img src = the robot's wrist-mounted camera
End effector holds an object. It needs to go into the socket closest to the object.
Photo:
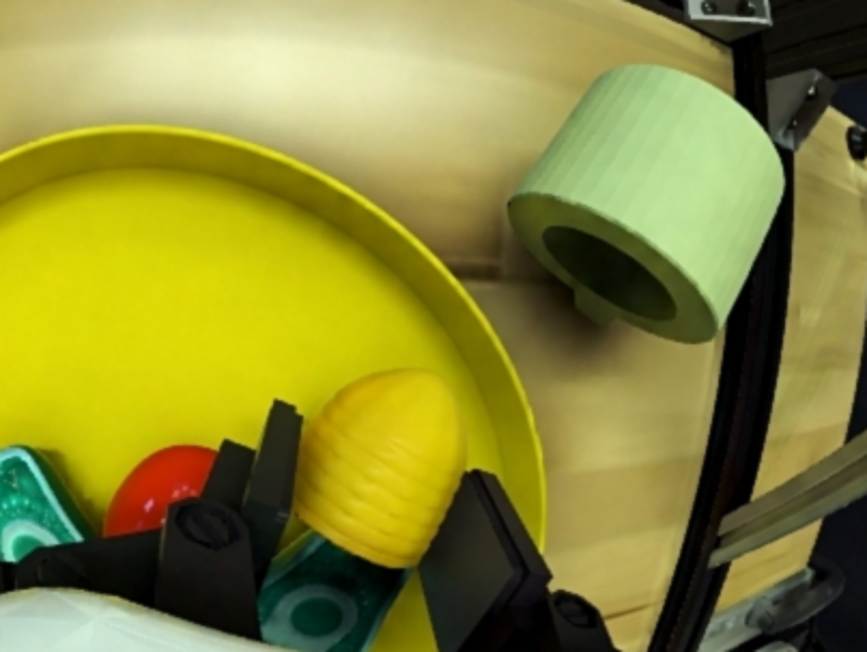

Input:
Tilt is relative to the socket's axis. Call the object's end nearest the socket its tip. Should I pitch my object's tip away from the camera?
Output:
No.

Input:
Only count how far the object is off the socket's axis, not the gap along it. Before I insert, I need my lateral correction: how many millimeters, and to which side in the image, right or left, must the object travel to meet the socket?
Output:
21.3 mm, right

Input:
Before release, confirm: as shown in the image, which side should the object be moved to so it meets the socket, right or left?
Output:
Right

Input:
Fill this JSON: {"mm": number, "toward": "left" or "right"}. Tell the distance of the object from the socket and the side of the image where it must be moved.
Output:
{"mm": 21.3, "toward": "right"}

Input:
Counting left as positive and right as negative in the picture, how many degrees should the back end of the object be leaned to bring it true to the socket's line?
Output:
3°

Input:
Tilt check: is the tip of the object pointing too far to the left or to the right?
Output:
left
